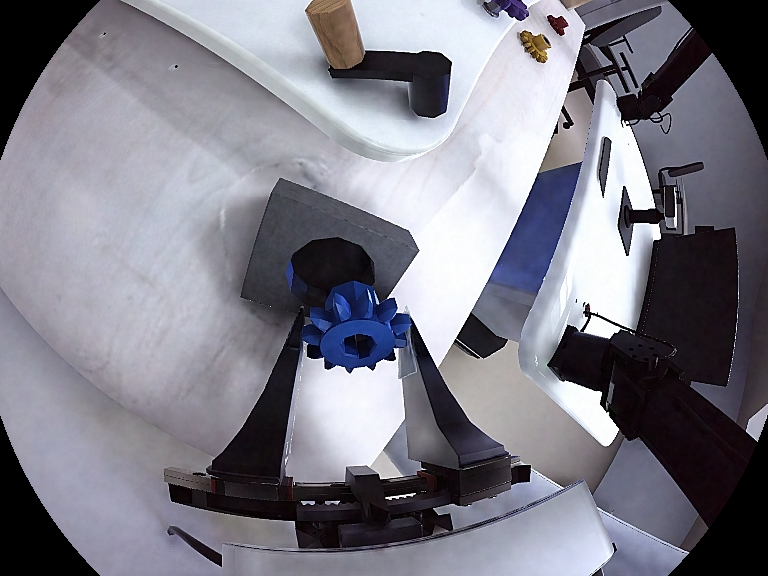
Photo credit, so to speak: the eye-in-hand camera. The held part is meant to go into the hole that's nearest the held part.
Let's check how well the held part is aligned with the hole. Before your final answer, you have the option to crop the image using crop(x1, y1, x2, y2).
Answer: crop(250, 170, 470, 390)
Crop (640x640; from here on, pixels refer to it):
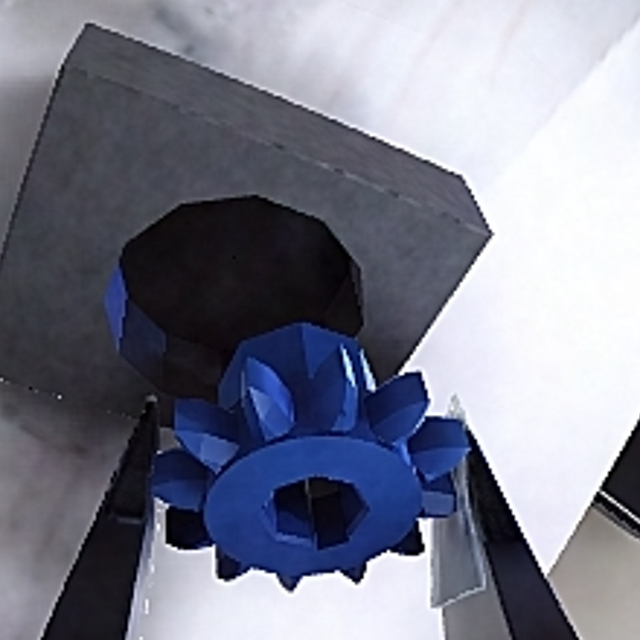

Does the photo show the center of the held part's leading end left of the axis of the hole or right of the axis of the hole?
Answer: right

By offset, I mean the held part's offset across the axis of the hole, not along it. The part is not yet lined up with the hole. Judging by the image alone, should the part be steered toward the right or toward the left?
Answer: Toward the left

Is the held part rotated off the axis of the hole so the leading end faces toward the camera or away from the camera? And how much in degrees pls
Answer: 0.5° toward

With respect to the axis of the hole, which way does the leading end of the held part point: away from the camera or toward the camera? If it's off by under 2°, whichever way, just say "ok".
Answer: ok

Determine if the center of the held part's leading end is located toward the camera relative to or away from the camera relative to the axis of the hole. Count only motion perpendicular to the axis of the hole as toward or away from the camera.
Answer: away
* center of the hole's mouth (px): [235, 312]
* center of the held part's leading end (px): [296, 383]
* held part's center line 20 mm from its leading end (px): [307, 465]
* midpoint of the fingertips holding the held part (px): [303, 424]
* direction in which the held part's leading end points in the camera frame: [-0.17, -0.63, 0.76]
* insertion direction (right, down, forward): [-0.17, -0.62, 0.77]
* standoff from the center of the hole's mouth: 0.0063 m
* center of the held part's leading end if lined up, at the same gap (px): [236, 334]
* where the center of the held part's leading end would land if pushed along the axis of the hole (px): [294, 360]
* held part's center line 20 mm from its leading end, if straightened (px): [307, 464]
